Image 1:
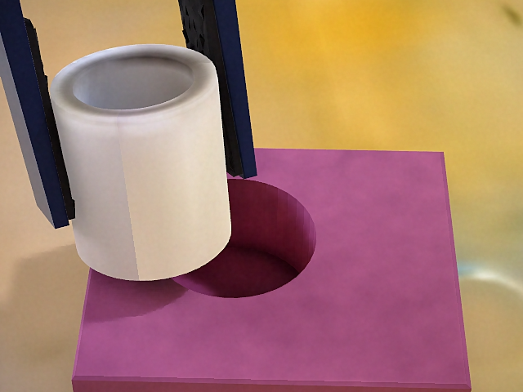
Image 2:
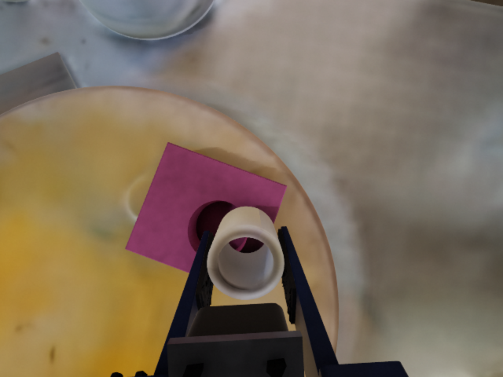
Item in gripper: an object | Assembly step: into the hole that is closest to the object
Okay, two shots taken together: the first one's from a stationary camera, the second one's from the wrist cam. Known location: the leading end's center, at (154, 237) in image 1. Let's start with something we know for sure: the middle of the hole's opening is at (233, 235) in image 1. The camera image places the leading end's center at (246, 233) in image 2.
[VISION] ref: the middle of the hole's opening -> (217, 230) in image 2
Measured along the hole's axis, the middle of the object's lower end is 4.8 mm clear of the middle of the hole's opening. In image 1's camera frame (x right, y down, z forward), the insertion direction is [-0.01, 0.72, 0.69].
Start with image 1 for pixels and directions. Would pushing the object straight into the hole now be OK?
No. Tilt the object's back end 3 deg to the right and 13 deg toward the viewer, pivoting on its leading end. Shift the object 21.7 mm to the right and 4.0 mm away from the viewer. Then slide it straight in.
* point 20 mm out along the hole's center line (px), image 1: (232, 183)
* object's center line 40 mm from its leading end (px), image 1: (136, 106)
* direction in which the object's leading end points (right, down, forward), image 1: [0.07, 0.85, 0.52]
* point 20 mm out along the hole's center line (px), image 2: (214, 233)
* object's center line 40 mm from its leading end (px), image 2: (245, 258)
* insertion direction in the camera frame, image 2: [-0.01, 0.07, 1.00]
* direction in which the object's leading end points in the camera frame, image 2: [-0.01, -0.16, 0.99]
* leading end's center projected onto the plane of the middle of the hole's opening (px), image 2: (246, 232)
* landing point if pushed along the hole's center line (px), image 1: (155, 249)
